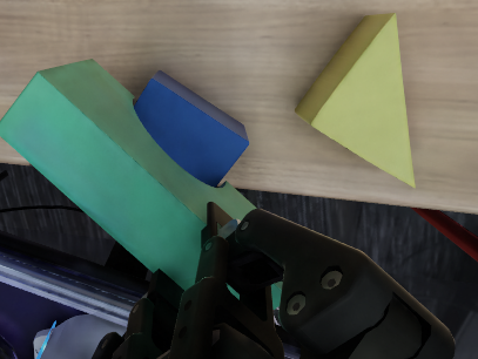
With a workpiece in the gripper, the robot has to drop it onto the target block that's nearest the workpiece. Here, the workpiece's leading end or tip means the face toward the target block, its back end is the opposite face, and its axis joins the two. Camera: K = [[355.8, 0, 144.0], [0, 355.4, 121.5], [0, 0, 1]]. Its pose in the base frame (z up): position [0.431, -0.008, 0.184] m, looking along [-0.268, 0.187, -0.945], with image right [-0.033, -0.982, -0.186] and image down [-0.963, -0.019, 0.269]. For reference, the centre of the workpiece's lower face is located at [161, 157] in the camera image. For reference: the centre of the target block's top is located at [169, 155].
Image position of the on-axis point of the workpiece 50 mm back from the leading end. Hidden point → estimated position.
[148, 189]
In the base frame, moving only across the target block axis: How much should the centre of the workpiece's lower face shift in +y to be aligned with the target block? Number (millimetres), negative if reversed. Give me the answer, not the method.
-4.5
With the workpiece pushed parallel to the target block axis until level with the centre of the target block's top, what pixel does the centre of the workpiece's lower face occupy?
[162, 155]
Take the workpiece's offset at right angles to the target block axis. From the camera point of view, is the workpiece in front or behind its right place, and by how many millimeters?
Behind, 1.4 mm
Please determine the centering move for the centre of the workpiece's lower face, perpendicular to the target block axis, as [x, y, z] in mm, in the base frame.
[-0.1, -4.5, 0.0]
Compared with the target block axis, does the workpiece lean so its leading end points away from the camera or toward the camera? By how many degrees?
away, 1°
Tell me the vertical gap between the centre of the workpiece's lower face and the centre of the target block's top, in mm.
3.2 mm
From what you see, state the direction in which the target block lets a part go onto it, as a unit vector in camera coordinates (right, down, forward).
[0.19, -0.27, 0.95]
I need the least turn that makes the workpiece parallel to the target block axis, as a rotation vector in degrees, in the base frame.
[0, -1, 0]
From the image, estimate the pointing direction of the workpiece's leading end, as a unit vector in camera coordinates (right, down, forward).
[0.18, -0.25, 0.95]
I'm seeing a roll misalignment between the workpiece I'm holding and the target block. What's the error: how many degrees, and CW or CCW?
9° CW
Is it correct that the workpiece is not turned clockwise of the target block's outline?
No
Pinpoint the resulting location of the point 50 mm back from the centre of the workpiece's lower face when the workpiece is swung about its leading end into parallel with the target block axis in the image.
[148, 191]
